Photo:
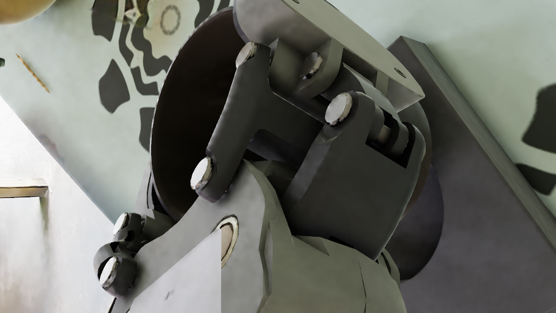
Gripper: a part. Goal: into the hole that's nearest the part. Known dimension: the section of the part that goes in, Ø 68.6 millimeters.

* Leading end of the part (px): [368, 156]
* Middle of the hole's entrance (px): [365, 204]
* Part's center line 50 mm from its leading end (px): [278, 131]
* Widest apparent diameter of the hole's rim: 167 px
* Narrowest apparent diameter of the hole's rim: 141 px
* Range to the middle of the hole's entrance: 25.0 cm
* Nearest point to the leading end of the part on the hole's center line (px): [355, 206]
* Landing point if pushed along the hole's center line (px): [378, 156]
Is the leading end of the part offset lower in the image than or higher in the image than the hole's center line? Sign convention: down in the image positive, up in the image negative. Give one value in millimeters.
-20
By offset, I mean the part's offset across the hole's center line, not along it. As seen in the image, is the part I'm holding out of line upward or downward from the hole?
upward
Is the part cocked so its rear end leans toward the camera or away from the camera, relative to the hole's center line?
Away
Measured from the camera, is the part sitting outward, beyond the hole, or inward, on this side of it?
Inward
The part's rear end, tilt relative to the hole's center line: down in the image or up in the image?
Up
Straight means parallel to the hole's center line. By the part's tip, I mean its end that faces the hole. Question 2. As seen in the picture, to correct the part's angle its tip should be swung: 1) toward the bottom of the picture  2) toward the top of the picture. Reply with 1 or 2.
2
